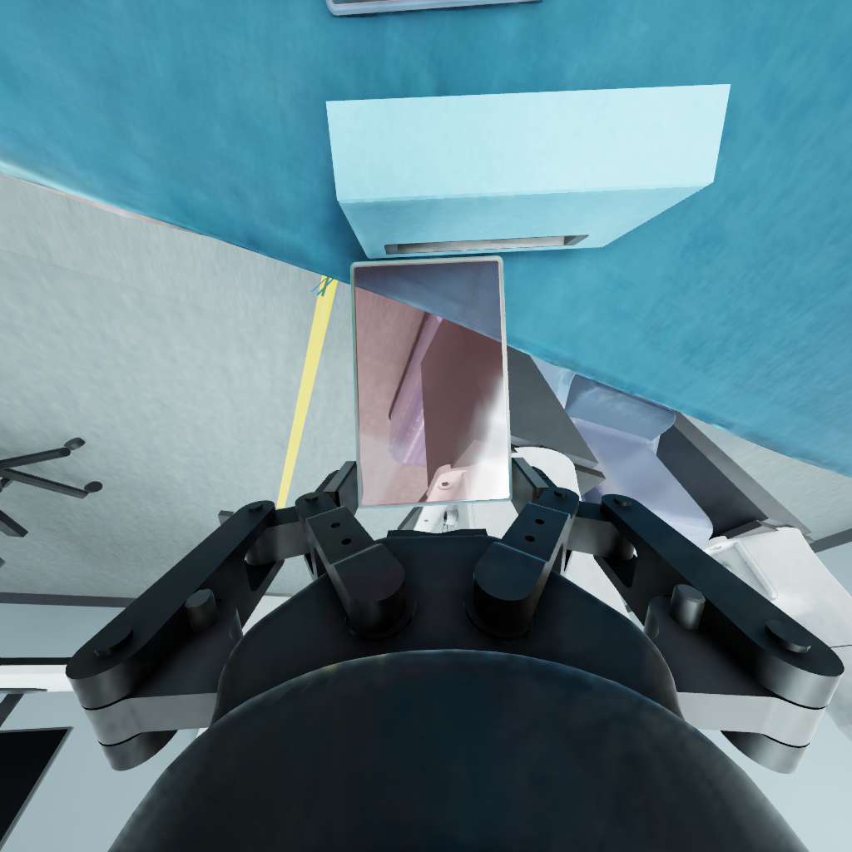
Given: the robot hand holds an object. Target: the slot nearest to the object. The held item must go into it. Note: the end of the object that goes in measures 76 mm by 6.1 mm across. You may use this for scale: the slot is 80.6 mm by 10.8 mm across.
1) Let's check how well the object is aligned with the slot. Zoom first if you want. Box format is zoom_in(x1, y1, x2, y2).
zoom_in(190, 70, 650, 530)
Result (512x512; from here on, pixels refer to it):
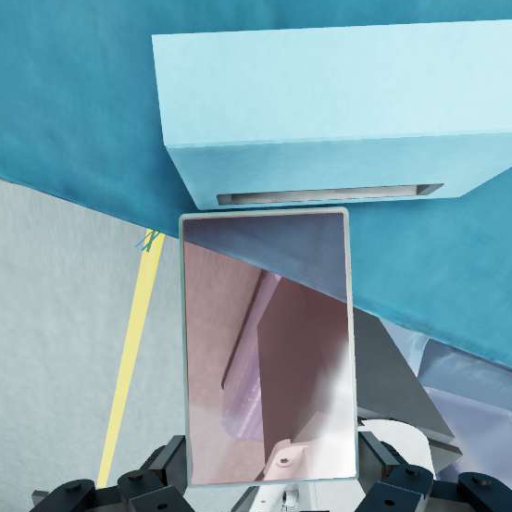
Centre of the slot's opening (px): (328, 194)
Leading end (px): (262, 212)
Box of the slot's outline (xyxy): [229, 184, 431, 204]
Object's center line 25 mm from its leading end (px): (264, 269)
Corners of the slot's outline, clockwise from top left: (229, 194), (431, 184), (417, 195), (231, 204)
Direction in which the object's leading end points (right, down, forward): [-0.04, -1.00, -0.06]
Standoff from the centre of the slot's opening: 0.0020 m
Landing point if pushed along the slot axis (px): (262, 207)
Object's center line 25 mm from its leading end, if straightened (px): (265, 271)
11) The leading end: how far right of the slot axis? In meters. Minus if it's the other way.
-0.0283
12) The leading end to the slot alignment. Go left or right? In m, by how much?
0.0283 m right
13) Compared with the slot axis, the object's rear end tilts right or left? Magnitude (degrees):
1 deg right
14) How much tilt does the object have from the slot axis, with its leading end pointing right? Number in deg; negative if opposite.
-1
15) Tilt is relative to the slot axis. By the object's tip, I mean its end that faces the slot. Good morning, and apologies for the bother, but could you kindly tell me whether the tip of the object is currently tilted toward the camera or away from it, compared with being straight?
Away
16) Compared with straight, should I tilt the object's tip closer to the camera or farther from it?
Closer to the camera.
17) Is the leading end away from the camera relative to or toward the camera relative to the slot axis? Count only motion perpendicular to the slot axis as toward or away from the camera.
Away
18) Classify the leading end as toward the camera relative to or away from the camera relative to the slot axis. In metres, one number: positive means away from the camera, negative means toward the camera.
0.0070
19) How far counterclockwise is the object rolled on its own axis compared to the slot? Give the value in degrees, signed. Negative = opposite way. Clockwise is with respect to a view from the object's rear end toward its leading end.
2
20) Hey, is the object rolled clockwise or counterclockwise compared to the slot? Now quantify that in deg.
2 deg counterclockwise
